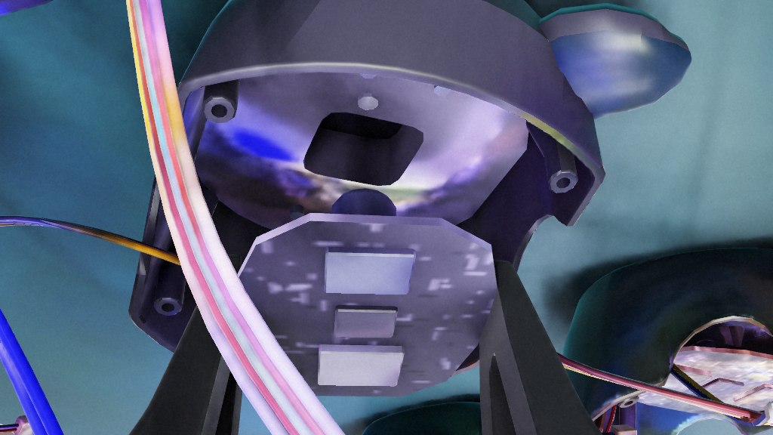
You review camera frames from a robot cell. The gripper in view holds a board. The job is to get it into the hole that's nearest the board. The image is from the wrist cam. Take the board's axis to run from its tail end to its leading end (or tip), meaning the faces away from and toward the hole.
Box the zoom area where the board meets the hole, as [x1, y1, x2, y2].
[180, 30, 540, 390]
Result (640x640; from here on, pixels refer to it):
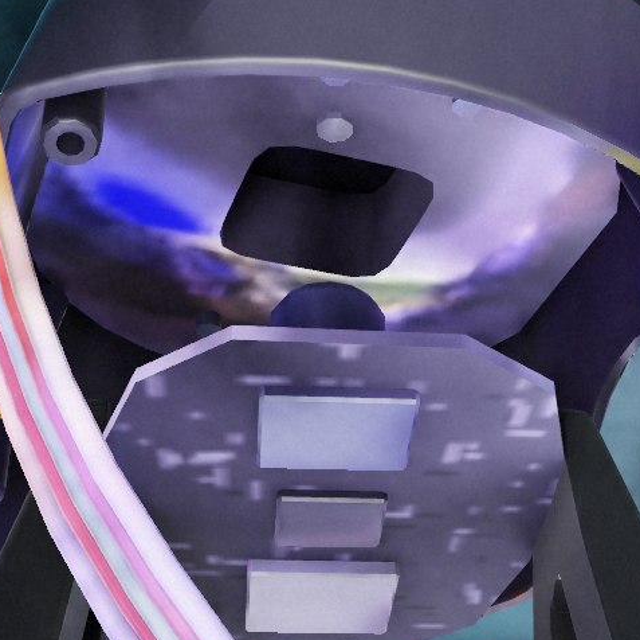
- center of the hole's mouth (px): (324, 215)
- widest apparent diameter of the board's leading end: 114 px
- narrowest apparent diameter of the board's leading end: 64 px
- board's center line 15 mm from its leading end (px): (327, 435)
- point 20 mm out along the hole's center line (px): (325, 366)
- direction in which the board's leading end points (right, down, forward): [-0.02, -0.84, 0.55]
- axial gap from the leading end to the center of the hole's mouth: 16 mm
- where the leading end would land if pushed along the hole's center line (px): (326, 187)
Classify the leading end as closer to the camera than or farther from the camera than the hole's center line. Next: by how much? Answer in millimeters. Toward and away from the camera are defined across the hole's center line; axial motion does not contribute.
5 mm closer
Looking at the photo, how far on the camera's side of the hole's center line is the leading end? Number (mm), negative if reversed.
5
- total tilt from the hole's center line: 0 degrees
